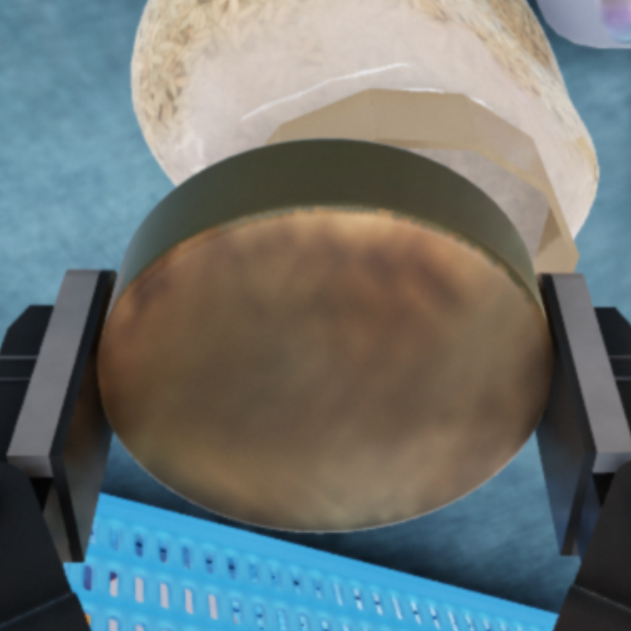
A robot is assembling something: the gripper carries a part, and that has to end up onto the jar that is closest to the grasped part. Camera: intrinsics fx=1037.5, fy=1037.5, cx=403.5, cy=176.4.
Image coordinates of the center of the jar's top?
[401, 285]
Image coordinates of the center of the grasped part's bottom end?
[329, 310]
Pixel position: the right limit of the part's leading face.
[535, 289]
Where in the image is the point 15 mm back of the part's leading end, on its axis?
[328, 379]
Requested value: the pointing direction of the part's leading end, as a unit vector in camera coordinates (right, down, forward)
[-0.06, -0.56, 0.83]
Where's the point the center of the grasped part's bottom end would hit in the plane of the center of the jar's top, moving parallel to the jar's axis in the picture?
[326, 289]
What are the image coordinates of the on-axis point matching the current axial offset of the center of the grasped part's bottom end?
[405, 307]
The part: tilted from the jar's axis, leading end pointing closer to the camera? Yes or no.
No
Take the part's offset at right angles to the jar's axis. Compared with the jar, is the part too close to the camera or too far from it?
Too close
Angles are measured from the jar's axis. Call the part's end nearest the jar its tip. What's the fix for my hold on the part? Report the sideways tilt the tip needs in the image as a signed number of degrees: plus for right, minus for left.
-4°
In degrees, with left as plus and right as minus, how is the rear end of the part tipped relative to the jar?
+4°
